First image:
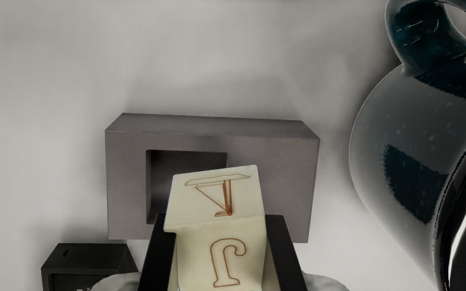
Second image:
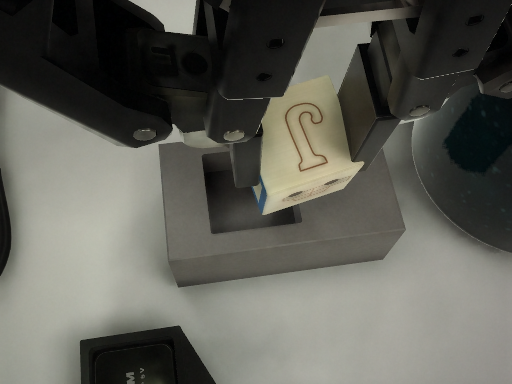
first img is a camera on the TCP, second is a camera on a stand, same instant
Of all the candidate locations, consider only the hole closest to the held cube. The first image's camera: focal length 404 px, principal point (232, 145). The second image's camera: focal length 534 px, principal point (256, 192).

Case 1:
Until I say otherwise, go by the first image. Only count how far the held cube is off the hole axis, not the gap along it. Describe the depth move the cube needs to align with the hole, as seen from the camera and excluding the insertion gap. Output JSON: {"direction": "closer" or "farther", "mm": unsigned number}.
{"direction": "farther", "mm": 0.8}

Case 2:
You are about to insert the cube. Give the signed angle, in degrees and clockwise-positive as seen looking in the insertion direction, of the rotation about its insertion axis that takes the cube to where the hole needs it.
+11.0°

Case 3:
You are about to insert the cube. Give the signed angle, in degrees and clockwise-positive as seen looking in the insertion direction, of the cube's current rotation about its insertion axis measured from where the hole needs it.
-11.0°

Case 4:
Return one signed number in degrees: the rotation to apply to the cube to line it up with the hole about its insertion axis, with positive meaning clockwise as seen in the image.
11.0

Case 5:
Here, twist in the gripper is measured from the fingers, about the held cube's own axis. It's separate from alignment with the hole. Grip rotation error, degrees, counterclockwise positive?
+10.4°

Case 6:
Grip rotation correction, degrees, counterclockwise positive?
-10.4°

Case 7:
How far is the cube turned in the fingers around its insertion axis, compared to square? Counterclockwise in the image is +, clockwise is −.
10.4°

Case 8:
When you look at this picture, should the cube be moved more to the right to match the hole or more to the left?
left

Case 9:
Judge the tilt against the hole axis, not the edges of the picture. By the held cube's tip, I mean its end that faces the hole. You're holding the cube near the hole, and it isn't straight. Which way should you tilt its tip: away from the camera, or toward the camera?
away
